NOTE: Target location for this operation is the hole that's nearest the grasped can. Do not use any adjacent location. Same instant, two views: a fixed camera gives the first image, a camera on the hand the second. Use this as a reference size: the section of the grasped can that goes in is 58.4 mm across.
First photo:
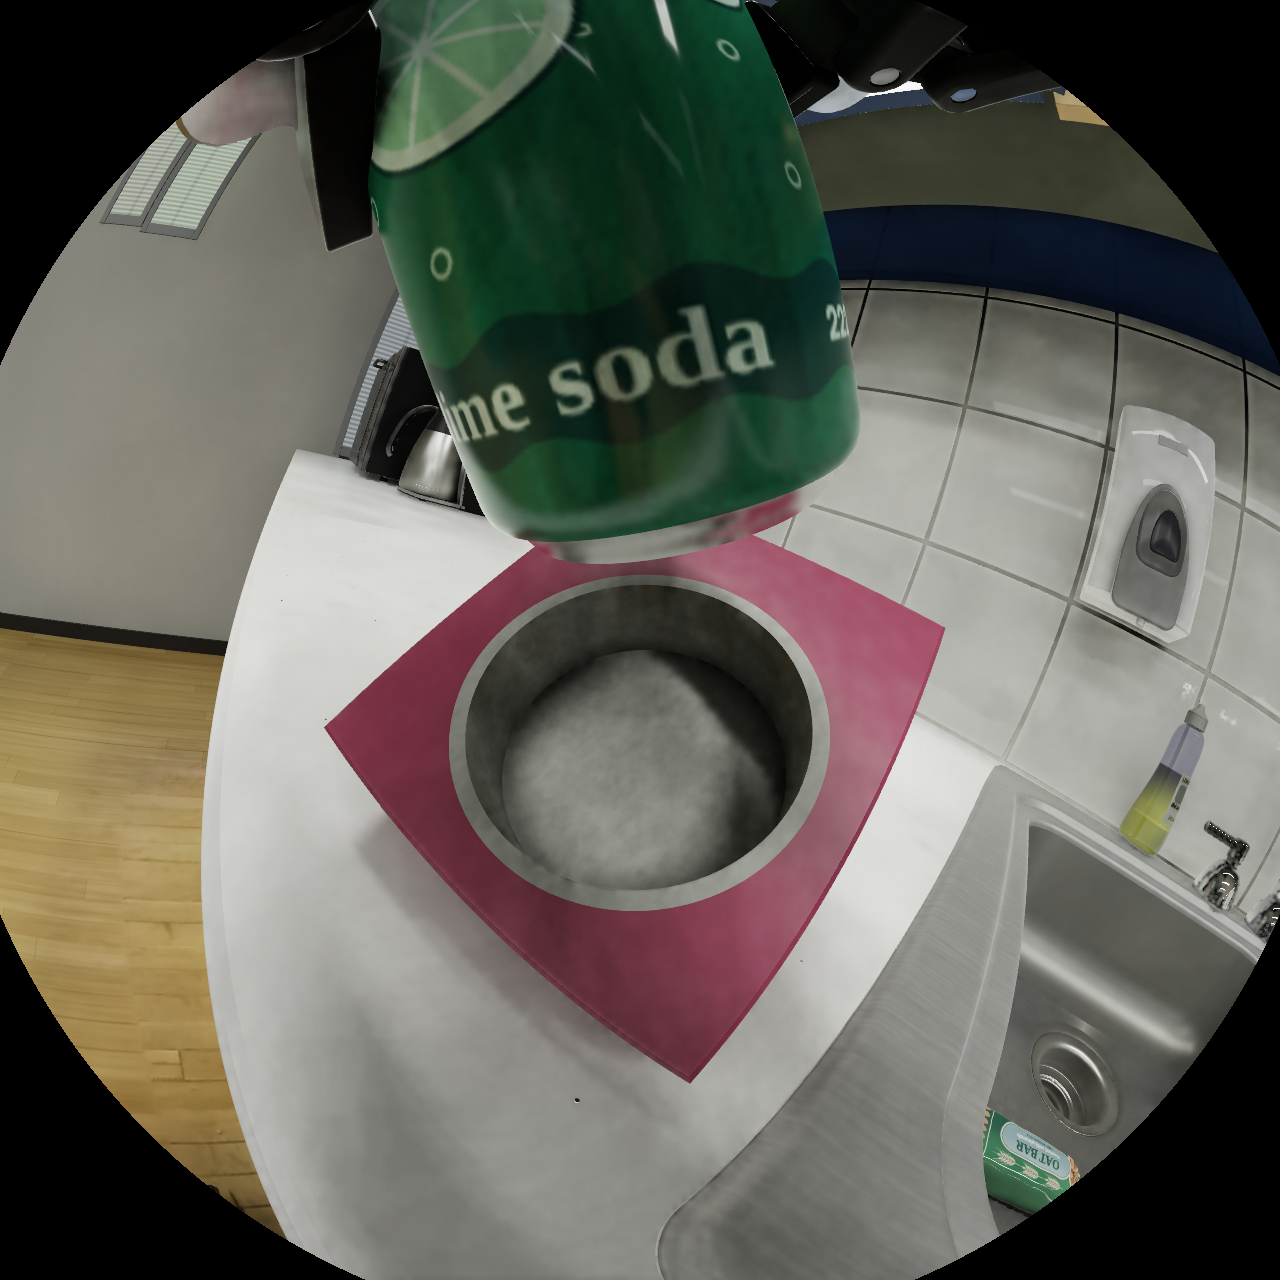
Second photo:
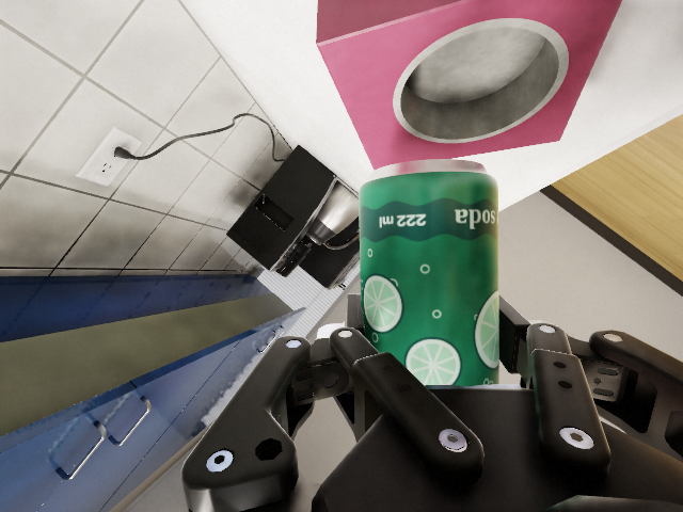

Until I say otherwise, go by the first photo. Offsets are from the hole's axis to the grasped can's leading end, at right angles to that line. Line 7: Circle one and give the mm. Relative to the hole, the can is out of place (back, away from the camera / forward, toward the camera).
Back, away from the camera, 22.2 mm
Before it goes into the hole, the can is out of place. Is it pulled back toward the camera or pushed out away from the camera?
Pushed out
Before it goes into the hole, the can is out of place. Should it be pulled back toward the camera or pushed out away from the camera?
Pulled back
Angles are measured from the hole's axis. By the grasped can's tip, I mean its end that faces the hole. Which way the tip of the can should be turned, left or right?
It should be turned to the left.
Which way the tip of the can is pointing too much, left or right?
It points too much to the right.
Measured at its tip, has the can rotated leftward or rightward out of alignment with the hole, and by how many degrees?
Rightward, 11°
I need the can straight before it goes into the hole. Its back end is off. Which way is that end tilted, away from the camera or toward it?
Away from the camera.
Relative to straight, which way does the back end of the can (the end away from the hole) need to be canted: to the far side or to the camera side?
Camera side
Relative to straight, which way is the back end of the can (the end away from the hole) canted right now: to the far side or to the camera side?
Far side
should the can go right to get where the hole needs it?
no
